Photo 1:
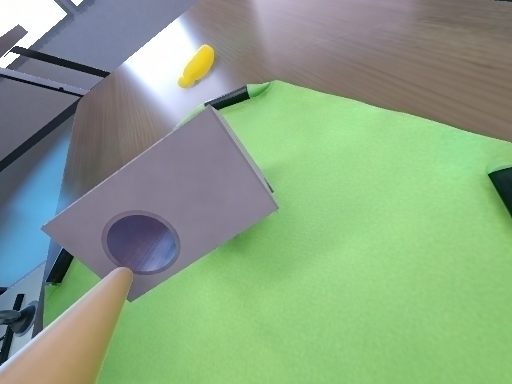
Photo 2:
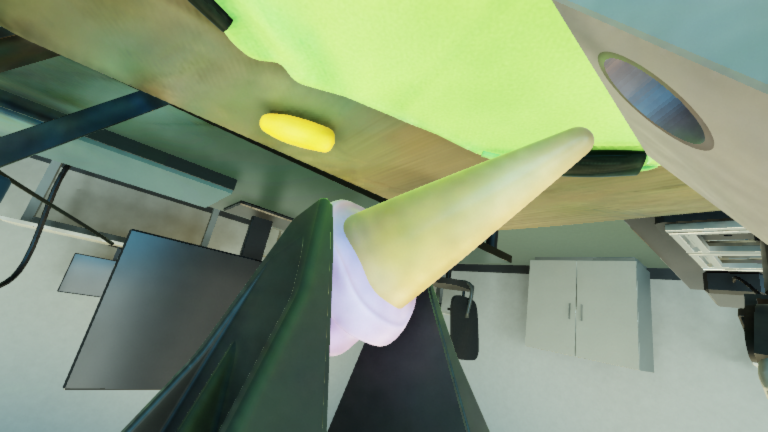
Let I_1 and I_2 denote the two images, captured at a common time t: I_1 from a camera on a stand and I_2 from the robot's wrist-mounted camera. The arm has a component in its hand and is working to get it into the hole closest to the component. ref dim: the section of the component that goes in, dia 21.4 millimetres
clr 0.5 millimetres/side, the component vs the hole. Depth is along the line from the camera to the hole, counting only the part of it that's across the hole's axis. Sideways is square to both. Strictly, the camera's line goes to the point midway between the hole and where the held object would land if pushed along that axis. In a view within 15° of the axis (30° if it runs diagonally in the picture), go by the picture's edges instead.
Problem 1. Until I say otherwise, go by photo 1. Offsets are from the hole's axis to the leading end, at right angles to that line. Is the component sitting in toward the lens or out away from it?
out
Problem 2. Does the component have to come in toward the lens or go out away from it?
in
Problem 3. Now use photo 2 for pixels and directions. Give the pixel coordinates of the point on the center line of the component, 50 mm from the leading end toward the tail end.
(397, 247)
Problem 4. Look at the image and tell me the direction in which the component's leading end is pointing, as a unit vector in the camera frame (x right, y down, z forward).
[0.77, -0.50, -0.40]
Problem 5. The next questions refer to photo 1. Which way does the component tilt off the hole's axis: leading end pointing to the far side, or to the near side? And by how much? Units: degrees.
Near side, 11 degrees
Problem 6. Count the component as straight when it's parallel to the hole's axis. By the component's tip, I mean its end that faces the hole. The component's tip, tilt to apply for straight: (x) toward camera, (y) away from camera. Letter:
y
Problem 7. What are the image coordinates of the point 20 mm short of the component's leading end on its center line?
(72, 346)
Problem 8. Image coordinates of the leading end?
(126, 269)
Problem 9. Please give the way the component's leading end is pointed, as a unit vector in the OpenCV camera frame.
[0.01, -0.47, 0.88]
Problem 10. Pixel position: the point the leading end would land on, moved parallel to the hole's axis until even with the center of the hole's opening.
(141, 249)
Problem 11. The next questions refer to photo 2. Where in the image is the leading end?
(591, 133)
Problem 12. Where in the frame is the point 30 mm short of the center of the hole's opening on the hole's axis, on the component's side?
(518, 205)
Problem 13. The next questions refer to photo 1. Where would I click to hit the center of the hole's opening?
(141, 244)
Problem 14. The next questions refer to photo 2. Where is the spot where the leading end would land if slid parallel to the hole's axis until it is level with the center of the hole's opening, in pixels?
(641, 92)
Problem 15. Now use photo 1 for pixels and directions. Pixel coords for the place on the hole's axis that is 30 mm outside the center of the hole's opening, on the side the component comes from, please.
(75, 327)
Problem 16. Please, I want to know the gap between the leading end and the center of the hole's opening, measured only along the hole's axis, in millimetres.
10.1 mm
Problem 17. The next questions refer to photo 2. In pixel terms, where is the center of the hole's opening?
(650, 101)
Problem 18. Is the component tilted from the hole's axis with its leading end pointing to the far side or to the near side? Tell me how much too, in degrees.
Far side, 5 degrees
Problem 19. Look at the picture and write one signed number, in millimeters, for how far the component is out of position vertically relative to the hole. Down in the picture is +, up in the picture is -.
-2.2 mm
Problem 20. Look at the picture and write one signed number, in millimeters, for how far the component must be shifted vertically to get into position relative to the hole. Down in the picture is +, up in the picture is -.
+2.2 mm
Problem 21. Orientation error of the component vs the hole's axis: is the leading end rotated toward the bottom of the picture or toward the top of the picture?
Down
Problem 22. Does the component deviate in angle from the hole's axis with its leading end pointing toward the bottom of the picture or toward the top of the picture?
Down
